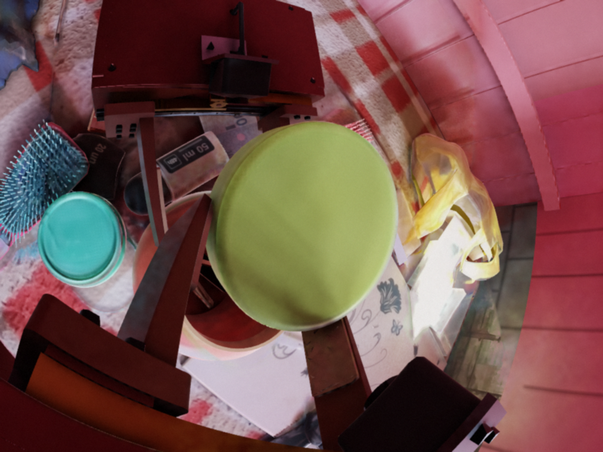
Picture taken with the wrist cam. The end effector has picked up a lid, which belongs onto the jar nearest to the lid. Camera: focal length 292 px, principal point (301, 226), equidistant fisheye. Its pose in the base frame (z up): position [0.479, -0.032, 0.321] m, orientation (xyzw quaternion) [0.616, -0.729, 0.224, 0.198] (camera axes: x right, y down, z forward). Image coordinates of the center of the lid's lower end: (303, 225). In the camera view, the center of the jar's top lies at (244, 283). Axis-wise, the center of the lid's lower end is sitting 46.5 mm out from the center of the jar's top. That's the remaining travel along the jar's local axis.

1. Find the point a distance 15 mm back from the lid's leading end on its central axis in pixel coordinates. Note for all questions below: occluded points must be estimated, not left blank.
(323, 232)
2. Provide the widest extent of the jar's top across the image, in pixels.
141 px
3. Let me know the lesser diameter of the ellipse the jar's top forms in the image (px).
129 px
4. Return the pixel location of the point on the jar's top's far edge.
(304, 282)
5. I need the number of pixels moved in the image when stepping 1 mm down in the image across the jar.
1.8
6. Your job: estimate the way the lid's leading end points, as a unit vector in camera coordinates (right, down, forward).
[-0.50, -0.19, 0.85]
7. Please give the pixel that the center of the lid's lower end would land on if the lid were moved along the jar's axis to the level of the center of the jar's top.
(256, 232)
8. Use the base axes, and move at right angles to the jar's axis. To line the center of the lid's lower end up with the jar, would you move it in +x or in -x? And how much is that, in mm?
-x, 26 mm
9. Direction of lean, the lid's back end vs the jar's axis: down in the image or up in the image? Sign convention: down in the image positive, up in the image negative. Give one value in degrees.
15.8
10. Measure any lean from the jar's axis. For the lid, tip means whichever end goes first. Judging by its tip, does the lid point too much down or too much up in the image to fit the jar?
up
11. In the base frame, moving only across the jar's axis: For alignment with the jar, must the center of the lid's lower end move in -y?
No
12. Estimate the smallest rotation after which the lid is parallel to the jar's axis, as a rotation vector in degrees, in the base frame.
[6, 15, 0]
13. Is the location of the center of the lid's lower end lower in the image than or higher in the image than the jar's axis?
Higher
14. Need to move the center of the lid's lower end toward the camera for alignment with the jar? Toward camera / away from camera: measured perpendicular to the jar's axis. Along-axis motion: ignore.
Yes
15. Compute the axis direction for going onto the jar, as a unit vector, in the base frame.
[0.00, 0.00, -1.00]
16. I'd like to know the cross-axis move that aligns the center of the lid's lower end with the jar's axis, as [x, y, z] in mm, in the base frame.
[-26.2, 12.4, 0.0]
